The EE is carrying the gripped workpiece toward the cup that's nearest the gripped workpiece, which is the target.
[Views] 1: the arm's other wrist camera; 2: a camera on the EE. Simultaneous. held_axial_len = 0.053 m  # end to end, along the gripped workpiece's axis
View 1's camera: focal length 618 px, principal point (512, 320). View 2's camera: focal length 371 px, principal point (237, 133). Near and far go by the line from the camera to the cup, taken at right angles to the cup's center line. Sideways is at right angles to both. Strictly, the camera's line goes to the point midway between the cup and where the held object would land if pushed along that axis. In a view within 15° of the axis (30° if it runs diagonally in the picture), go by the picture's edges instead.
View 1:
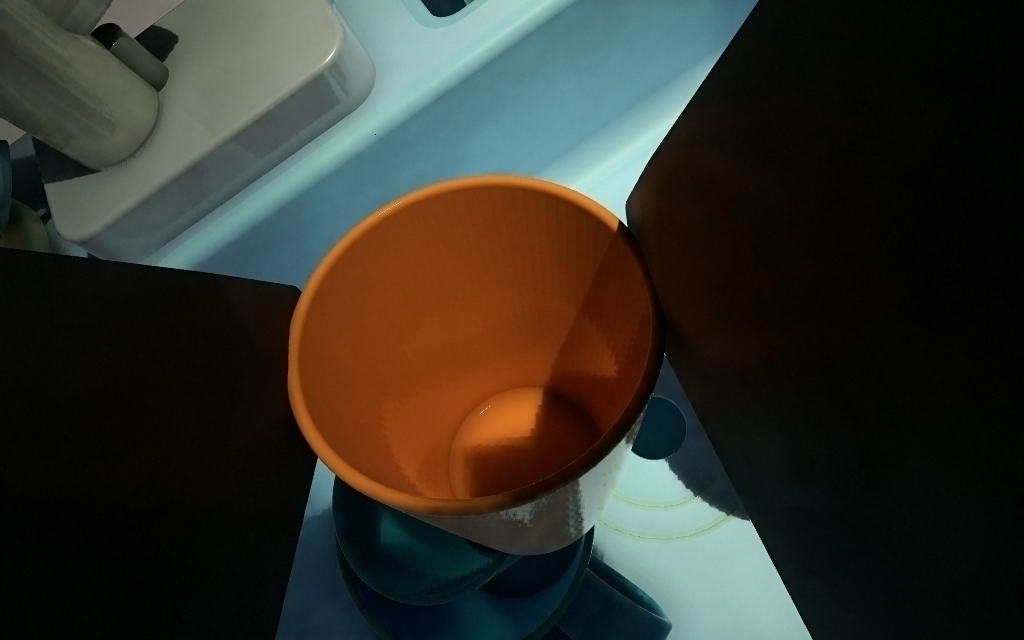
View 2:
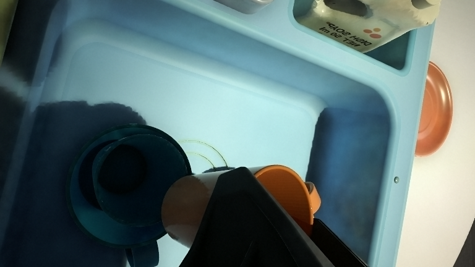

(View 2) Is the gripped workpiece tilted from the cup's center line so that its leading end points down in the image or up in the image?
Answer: down
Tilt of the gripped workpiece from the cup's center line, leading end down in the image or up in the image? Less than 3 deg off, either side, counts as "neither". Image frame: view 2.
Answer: down
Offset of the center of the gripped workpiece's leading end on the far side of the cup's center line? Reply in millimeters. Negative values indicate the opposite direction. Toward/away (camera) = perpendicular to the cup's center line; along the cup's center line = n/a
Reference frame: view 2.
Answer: 23
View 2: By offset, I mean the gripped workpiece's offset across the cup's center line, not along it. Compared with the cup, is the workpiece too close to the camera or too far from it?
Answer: Too far
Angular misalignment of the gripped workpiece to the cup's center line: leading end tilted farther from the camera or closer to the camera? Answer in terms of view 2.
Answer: closer
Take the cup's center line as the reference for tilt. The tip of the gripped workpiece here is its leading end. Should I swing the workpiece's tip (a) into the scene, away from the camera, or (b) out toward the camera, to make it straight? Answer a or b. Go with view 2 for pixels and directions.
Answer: a
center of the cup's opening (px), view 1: (424, 491)
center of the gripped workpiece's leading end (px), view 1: (529, 467)
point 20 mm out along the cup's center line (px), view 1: (375, 485)
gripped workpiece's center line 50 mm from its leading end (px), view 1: (473, 329)
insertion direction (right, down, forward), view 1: [0.27, 0.30, 0.91]
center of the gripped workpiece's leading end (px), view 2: (189, 208)
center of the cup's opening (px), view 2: (143, 180)
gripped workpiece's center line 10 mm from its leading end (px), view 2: (203, 211)
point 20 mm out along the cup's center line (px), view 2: (156, 187)
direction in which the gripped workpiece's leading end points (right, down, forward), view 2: [-0.67, 0.05, 0.74]
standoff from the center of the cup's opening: 6 mm
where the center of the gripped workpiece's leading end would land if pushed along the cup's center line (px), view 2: (184, 206)
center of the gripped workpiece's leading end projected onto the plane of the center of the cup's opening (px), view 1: (537, 469)
